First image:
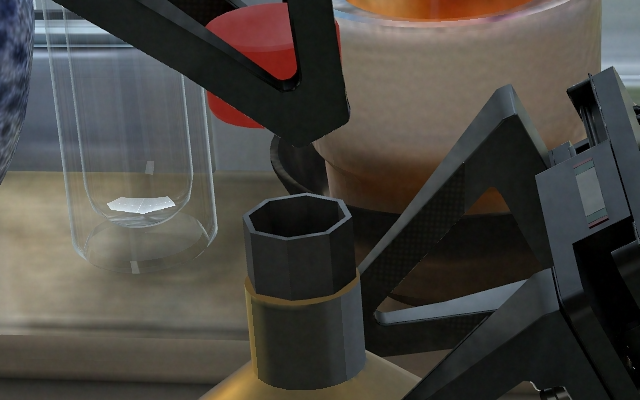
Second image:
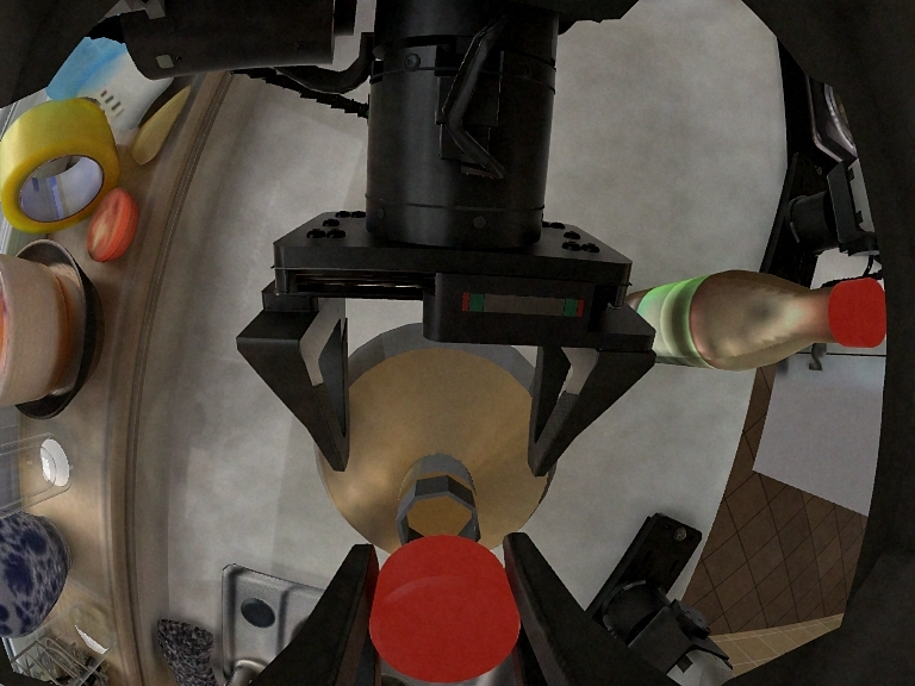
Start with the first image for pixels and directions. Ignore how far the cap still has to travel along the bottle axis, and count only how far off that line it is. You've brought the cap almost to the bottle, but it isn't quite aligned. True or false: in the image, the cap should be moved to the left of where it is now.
False
